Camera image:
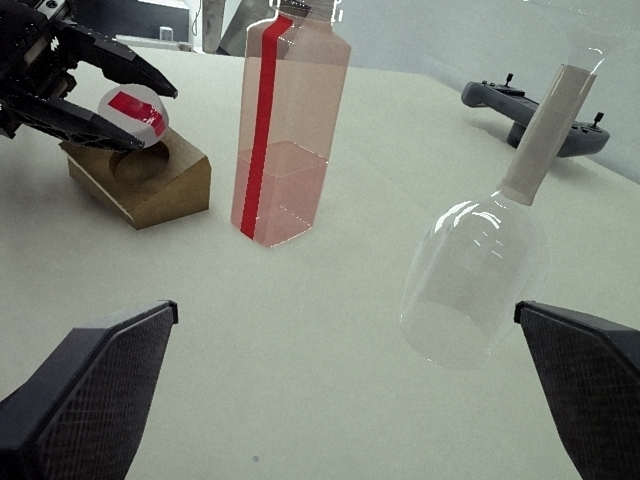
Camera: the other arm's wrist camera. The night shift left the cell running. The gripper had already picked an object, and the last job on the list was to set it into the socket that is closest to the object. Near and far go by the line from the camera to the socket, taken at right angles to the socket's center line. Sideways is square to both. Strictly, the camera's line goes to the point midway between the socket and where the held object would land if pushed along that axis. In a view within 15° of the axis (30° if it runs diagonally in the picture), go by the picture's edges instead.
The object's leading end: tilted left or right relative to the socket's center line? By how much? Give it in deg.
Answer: Left, 2 degrees
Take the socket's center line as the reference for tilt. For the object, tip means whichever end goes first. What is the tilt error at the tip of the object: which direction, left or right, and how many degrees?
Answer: Left, 2°
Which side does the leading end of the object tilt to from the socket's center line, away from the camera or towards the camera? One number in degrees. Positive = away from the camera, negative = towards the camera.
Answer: 12
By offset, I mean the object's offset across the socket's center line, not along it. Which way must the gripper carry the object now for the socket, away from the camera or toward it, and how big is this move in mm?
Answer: Toward the camera, 2.1 mm.
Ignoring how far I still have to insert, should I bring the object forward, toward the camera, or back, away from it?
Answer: I should bring it forward.
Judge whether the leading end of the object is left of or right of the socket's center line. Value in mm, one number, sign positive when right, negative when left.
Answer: 10.0
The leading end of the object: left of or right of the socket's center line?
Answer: Right
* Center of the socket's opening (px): [139, 159]
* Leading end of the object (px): [136, 122]
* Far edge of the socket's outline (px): [129, 140]
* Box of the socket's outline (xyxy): [108, 137, 169, 183]
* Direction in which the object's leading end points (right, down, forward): [-0.11, 0.36, 0.92]
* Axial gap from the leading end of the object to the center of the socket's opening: 26.9 mm
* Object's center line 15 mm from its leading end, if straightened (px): [127, 104]
